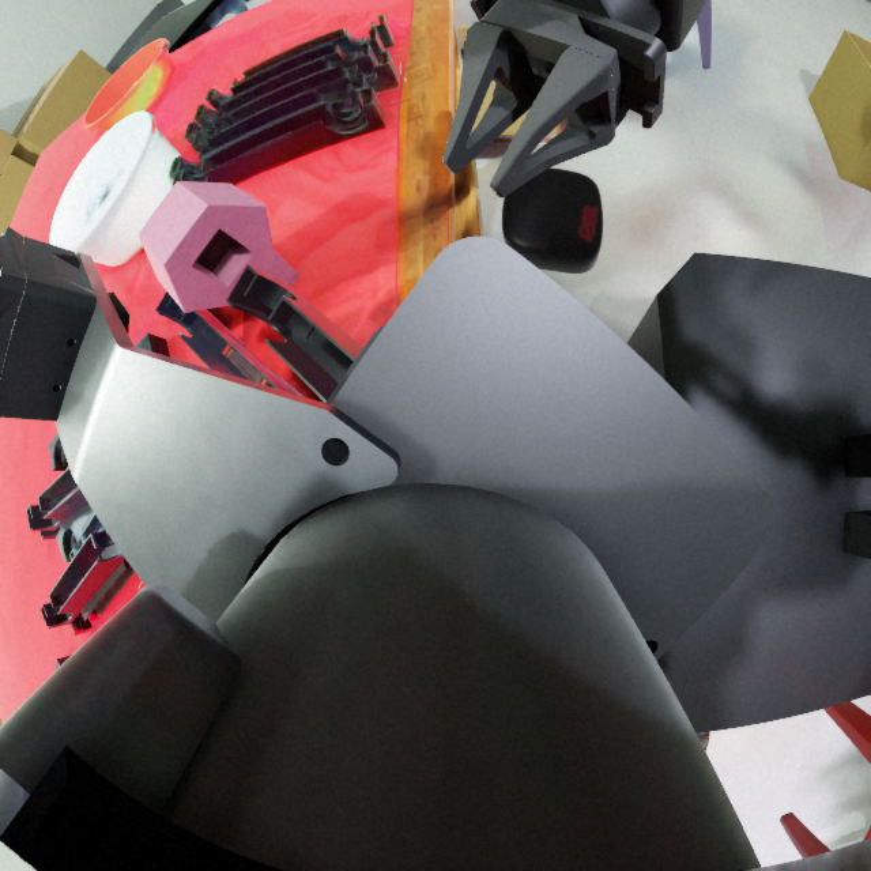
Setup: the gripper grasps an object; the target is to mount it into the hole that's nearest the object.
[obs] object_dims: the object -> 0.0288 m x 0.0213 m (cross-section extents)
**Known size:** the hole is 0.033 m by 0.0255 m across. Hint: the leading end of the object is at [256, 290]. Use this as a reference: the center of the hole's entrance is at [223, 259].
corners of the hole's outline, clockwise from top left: [219, 228], [253, 253], [227, 287], [191, 266]
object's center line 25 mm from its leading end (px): [279, 312]
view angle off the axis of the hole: 40 degrees
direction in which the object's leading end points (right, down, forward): [-0.71, -0.63, 0.32]
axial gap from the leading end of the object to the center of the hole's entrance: 35.8 mm
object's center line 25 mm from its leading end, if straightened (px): [282, 314]
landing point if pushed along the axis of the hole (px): [224, 262]
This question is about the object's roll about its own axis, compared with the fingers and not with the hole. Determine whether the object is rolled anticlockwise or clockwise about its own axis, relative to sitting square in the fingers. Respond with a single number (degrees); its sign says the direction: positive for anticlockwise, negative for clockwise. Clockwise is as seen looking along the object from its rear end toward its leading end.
+1
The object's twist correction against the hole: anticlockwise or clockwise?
The twist correction is clockwise.
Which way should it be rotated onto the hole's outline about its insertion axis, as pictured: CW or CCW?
CW
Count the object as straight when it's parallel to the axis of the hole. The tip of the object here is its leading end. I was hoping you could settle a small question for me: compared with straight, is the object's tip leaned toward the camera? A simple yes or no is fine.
No
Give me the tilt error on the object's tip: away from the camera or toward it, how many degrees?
Away from the camera, 5°
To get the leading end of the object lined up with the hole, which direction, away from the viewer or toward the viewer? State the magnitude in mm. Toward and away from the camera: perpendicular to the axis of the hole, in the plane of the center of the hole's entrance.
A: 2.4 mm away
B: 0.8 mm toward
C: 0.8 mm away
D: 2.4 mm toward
D
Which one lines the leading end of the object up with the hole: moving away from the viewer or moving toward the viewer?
toward
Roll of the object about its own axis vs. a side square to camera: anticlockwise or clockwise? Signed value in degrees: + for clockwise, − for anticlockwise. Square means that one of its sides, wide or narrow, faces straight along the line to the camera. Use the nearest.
-15
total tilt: 5 degrees
